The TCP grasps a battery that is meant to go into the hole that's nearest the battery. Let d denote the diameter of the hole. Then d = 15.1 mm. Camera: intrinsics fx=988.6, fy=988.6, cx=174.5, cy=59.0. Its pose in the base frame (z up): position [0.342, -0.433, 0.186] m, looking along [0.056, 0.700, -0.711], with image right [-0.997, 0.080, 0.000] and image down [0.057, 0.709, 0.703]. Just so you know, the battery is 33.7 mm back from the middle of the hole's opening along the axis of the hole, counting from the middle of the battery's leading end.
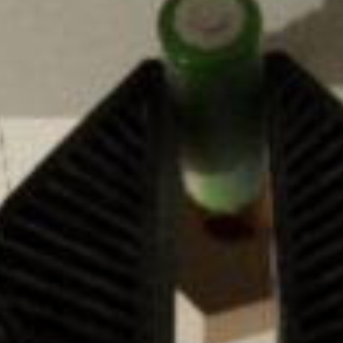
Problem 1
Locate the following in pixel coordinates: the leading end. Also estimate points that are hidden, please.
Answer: [223, 175]
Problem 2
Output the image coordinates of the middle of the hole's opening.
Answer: [231, 206]
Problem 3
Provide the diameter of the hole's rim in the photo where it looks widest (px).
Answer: 74 px
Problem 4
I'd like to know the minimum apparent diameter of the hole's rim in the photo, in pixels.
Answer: 70 px
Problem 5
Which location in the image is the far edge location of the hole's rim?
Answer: [234, 171]
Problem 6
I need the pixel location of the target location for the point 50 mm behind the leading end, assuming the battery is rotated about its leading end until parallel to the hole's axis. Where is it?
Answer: [234, 42]
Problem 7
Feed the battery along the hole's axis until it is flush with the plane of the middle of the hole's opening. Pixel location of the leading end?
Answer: [219, 231]
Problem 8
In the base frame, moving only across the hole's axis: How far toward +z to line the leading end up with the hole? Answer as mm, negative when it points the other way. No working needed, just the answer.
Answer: -5.0
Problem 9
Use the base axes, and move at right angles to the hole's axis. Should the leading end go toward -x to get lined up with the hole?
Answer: yes
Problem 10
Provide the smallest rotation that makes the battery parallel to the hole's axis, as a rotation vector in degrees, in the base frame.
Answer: [-5, -1, -4]
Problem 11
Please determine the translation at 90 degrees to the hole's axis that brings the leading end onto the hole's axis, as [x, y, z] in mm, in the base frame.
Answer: [-2.8, -1.5, -5.0]
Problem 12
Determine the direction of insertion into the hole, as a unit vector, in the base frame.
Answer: [0.06, 0.94, -0.32]
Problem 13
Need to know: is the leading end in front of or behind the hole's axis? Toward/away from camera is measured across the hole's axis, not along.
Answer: in front
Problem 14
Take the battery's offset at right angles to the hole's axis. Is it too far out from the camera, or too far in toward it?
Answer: Too far in toward the camera, 5.5 mm.
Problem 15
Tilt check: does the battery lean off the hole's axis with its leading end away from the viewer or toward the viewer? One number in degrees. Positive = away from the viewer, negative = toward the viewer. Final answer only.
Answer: -4.6
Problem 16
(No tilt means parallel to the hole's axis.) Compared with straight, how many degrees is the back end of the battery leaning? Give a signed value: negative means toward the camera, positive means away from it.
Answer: +4.6°
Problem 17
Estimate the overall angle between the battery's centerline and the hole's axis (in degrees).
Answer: 6.3 deg
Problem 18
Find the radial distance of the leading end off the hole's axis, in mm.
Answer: 5.9 mm
